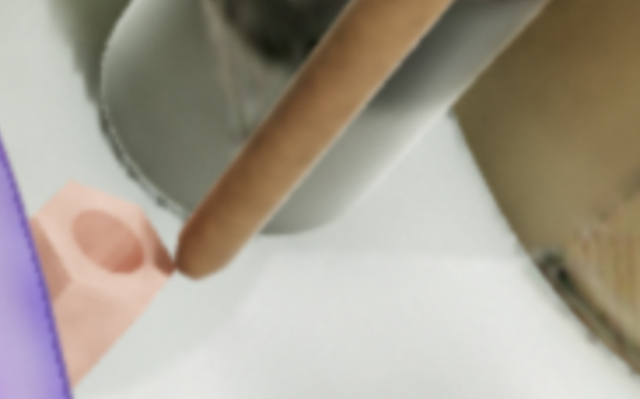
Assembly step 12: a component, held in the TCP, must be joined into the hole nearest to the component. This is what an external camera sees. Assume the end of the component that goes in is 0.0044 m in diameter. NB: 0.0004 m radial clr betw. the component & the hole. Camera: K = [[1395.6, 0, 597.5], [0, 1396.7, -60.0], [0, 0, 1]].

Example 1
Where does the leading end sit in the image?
(192, 264)
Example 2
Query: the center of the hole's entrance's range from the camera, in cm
9.6 cm
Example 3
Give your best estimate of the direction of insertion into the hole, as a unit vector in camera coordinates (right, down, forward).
[-0.66, 0.71, 0.24]
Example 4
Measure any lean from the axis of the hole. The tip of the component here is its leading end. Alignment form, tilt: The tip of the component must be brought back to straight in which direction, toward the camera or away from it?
The tip must be brought back 8° toward the camera.
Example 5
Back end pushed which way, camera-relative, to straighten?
Away from the camera.
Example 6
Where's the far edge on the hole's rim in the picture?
(126, 223)
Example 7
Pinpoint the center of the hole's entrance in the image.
(108, 241)
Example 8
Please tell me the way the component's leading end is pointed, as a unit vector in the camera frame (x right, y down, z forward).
[-0.60, 0.70, 0.38]
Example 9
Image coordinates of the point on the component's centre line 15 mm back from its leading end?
(312, 112)
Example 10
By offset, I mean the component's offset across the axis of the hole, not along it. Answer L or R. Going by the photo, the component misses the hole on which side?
R
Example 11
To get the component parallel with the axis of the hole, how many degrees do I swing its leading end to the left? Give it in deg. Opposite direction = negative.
+3
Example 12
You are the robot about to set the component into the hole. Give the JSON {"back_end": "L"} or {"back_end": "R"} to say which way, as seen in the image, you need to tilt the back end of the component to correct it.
{"back_end": "R"}
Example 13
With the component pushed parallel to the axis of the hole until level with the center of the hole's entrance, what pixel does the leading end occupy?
(177, 280)
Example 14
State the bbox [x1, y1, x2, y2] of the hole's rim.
[71, 209, 144, 274]
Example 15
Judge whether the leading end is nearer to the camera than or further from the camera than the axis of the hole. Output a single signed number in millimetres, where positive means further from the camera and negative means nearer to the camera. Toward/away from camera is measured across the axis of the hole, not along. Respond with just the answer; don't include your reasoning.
+1
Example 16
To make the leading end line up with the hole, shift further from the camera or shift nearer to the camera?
Nearer
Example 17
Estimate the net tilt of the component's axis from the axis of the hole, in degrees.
9
